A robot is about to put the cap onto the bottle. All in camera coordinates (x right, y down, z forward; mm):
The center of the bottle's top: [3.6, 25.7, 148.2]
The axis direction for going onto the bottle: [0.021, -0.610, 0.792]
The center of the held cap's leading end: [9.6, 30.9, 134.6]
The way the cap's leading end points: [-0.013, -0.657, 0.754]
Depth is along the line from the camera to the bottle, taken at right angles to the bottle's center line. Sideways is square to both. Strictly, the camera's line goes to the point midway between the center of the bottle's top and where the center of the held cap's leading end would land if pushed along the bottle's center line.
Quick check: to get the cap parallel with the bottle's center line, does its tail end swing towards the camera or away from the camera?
towards

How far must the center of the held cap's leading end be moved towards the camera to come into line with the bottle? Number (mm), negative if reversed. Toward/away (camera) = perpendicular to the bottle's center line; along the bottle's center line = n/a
-4

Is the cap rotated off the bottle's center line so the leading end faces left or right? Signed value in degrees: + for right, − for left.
-2

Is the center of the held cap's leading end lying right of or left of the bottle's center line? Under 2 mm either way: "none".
right
